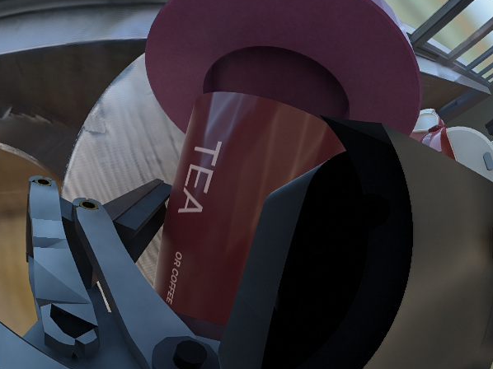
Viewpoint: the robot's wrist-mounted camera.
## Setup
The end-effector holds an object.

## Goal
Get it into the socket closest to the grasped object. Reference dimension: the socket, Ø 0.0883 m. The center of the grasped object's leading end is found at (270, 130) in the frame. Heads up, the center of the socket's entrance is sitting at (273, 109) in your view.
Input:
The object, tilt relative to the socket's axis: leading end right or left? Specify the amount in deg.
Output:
right, 1°
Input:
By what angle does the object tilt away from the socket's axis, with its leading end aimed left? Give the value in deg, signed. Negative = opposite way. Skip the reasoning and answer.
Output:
-1
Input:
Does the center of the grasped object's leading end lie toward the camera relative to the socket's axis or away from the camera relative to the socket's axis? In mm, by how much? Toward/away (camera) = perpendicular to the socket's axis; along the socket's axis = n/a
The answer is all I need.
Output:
toward, 5.7 mm
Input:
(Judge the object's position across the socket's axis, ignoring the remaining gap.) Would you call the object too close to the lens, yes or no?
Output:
Yes
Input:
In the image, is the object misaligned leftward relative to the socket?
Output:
No
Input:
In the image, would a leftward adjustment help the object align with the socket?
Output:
Yes
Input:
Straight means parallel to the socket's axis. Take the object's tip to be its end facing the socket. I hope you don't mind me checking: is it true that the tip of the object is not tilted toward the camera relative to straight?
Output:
No
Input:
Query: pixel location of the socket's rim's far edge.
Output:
(262, 148)
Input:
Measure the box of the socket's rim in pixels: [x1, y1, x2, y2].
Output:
[203, 46, 349, 153]
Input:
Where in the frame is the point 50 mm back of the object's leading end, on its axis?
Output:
(240, 222)
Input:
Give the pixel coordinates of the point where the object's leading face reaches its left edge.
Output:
(196, 107)
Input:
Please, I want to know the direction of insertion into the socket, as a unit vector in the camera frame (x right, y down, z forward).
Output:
[0.28, -0.80, 0.53]
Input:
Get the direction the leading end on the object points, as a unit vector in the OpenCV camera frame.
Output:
[0.31, -0.93, 0.18]
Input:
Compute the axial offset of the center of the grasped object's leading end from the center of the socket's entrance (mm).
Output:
19.3 mm
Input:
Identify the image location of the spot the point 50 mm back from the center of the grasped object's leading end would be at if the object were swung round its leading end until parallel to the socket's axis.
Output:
(244, 219)
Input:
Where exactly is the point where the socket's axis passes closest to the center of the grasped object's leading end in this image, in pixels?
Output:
(266, 135)
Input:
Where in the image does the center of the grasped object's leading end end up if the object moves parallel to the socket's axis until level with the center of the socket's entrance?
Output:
(278, 104)
